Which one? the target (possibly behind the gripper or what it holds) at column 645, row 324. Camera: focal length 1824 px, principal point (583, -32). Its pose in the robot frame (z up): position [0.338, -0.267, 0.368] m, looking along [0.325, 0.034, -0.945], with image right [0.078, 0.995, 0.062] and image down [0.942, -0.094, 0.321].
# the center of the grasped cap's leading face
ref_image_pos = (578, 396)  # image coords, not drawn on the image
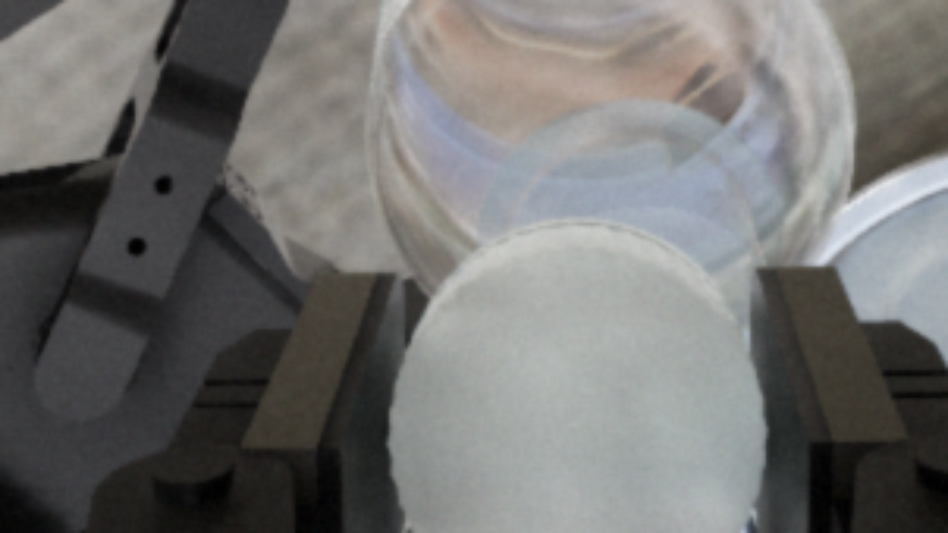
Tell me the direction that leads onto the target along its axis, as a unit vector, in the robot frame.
[0.00, 0.00, -1.00]
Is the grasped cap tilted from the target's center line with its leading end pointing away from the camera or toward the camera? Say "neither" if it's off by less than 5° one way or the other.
Away
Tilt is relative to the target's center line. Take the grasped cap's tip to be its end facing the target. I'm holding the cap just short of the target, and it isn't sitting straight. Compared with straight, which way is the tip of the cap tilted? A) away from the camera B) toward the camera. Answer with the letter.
A
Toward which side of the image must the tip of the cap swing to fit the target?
Left
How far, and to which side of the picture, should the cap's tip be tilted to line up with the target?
2° to the left
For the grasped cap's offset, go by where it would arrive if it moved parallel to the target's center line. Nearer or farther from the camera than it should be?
nearer
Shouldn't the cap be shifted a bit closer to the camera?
No
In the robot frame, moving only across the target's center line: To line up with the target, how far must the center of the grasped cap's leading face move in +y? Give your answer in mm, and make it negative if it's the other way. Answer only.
7.0
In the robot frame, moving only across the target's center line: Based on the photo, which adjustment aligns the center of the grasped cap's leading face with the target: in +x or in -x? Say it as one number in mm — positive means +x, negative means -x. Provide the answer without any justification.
1.3
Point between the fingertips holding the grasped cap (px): (578, 408)
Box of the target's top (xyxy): [512, 204, 777, 439]
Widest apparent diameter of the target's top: 268 px
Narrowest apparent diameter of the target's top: 233 px
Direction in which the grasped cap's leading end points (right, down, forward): [0.02, 0.02, 1.00]
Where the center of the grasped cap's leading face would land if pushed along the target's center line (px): (570, 319)
